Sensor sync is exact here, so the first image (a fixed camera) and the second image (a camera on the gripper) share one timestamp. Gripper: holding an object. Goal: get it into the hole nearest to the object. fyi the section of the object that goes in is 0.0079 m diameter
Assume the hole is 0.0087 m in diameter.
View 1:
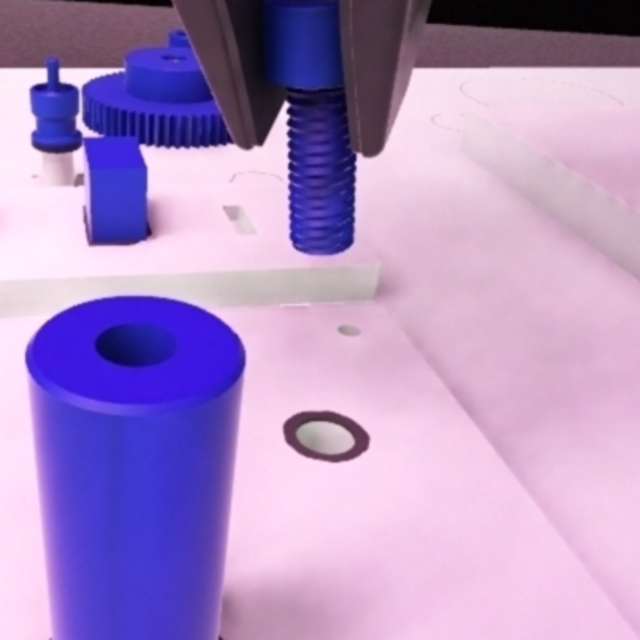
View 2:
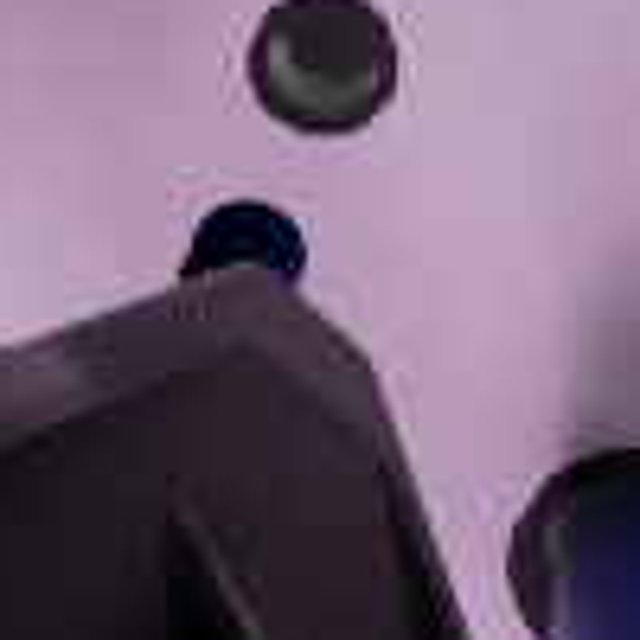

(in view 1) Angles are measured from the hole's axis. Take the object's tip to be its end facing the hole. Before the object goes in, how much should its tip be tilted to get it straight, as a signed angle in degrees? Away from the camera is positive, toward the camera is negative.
-4°
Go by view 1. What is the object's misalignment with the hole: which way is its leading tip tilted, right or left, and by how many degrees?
Right, 7 degrees
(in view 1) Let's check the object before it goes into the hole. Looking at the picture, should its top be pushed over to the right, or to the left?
Right
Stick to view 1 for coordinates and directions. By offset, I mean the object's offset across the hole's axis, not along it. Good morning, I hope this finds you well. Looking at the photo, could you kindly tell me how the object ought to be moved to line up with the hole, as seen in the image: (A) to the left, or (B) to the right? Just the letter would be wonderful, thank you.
B
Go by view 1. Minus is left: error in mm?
-4.7 mm
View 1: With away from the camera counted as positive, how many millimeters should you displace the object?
1.4 mm
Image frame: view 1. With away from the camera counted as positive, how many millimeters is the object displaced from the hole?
-1.4 mm
